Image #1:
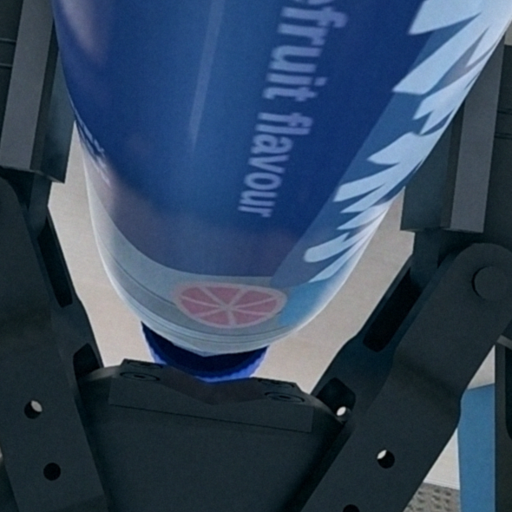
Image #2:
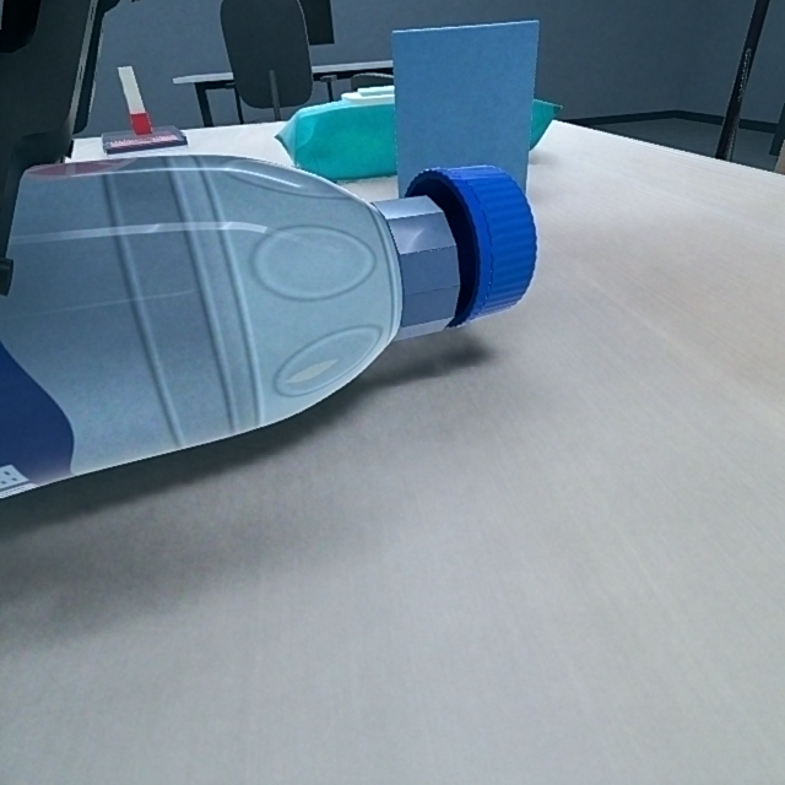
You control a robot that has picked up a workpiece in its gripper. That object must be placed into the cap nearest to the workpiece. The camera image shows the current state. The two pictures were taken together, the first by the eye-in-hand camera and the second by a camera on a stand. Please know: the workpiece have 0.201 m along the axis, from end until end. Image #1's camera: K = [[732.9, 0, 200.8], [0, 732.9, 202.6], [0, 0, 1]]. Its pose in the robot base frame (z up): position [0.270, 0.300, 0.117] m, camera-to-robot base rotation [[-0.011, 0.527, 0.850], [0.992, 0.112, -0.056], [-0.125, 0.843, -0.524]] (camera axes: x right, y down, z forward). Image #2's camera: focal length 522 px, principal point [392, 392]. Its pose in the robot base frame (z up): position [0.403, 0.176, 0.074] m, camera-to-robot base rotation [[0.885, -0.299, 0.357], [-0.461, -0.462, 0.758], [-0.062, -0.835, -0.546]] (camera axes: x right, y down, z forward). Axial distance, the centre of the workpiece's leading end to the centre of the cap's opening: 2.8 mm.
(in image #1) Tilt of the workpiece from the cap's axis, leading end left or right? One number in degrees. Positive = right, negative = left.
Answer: -3
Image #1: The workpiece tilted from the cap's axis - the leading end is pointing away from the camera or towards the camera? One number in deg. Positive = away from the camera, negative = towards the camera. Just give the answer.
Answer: 1
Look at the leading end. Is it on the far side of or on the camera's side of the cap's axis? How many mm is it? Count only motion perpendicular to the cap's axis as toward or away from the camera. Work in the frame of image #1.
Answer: Far side, 3.0 mm
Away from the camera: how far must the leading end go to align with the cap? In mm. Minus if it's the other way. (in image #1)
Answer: -3.0
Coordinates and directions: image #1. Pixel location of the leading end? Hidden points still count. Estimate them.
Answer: [210, 298]
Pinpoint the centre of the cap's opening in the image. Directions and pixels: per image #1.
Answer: [208, 311]
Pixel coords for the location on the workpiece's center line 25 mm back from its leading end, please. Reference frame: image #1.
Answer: [216, 264]
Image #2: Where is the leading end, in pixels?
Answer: [426, 265]
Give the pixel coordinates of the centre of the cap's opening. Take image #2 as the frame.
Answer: [435, 252]
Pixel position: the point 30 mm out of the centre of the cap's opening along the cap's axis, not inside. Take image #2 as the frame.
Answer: [330, 274]
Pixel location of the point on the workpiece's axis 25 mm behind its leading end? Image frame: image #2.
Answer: [338, 280]
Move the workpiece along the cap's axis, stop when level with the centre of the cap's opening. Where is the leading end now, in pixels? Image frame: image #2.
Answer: [435, 263]
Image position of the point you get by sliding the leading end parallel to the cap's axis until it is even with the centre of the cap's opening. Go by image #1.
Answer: [209, 302]
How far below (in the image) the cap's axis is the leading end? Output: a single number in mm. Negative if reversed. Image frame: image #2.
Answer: 2.8
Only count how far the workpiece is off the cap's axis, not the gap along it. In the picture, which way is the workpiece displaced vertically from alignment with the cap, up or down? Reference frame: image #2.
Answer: Down
